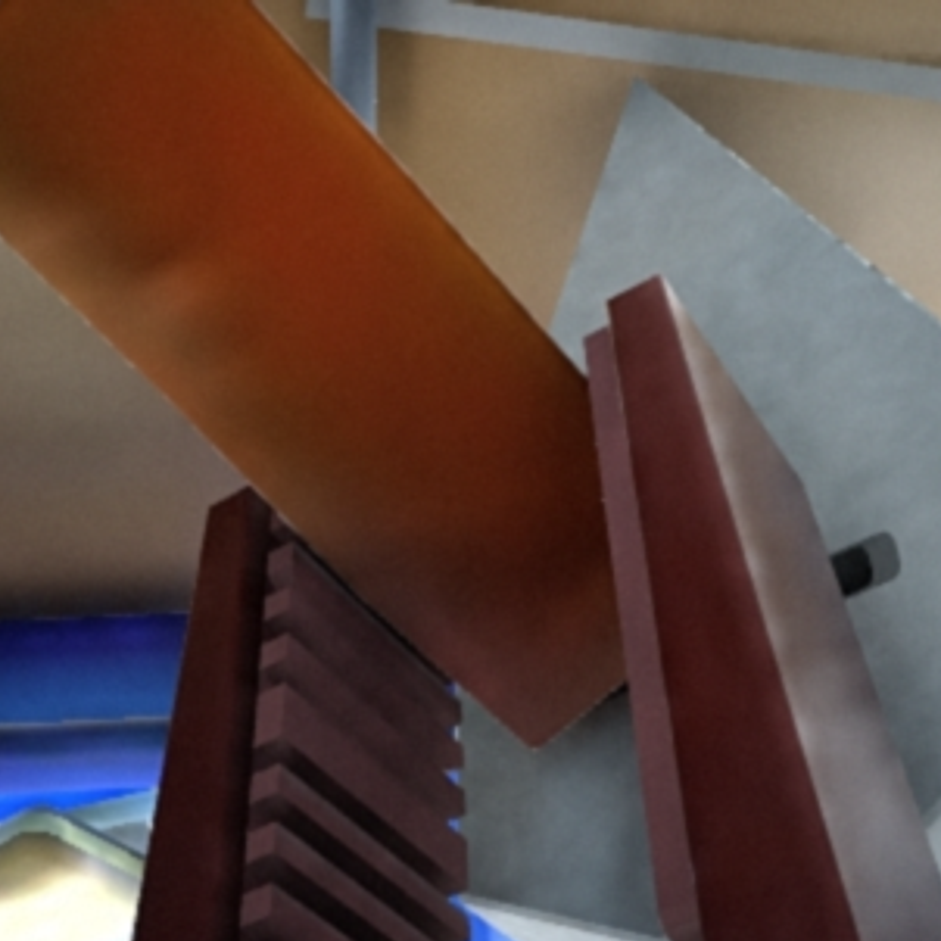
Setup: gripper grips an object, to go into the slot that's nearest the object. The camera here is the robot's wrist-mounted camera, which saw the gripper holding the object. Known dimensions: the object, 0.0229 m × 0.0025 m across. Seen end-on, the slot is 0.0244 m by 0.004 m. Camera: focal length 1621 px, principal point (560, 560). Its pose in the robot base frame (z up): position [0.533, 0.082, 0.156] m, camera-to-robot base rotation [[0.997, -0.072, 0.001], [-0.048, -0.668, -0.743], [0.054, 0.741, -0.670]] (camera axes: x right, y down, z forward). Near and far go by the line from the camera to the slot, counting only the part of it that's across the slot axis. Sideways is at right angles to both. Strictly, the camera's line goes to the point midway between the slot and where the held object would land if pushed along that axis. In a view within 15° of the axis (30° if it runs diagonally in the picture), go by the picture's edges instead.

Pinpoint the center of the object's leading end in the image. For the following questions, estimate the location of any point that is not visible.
(646, 655)

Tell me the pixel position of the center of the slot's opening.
(722, 625)

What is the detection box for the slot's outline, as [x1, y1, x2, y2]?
[584, 542, 875, 705]

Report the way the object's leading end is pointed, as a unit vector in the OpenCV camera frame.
[0.54, 0.55, 0.64]

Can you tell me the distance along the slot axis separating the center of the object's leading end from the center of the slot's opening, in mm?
1.3 mm

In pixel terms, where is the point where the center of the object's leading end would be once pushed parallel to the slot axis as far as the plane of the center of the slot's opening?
(655, 663)

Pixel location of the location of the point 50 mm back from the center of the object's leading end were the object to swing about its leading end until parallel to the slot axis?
(203, 202)

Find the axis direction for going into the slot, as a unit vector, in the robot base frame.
[0.49, -0.87, 0.00]

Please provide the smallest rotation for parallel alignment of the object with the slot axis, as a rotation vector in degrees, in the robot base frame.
[1, 0, 0]

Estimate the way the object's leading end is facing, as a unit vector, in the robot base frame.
[0.50, -0.87, 0.01]

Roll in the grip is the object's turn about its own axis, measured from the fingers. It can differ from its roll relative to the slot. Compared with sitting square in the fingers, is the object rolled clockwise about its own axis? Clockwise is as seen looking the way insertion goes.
No

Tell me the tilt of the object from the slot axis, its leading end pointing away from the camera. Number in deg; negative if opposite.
-1

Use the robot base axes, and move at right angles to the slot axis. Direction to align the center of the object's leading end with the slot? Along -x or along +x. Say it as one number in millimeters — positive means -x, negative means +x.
-5.2

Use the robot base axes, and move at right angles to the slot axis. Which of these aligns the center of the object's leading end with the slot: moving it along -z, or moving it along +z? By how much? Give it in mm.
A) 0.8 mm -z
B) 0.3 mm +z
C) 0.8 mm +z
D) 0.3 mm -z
A

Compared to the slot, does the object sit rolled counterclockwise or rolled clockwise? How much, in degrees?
Counterclockwise, 21°

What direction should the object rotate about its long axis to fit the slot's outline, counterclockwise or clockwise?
Clockwise

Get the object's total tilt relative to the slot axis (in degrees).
1°
